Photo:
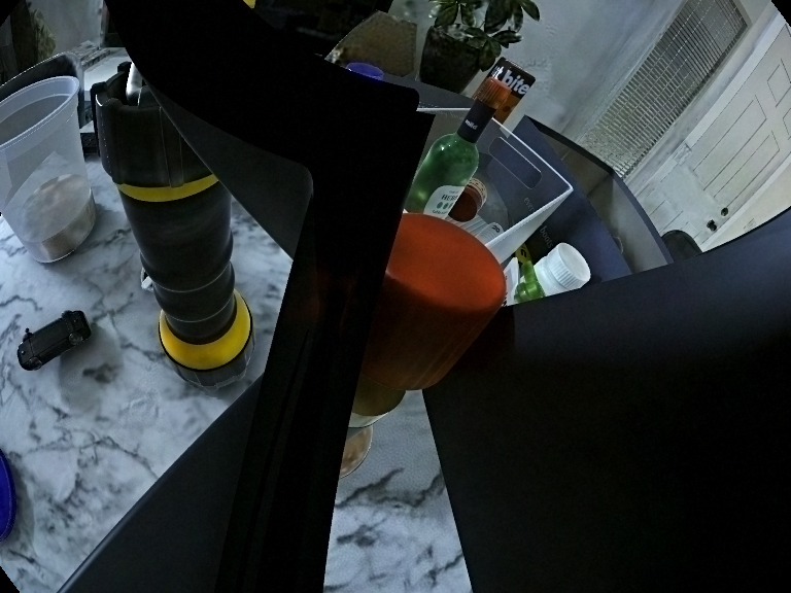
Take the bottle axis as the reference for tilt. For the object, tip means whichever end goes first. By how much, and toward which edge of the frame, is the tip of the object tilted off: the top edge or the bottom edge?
10.1° toward the bottom edge

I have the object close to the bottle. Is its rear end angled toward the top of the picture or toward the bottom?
Top

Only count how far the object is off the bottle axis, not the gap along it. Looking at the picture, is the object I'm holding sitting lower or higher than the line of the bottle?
higher

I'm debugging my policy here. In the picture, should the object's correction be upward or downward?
Downward
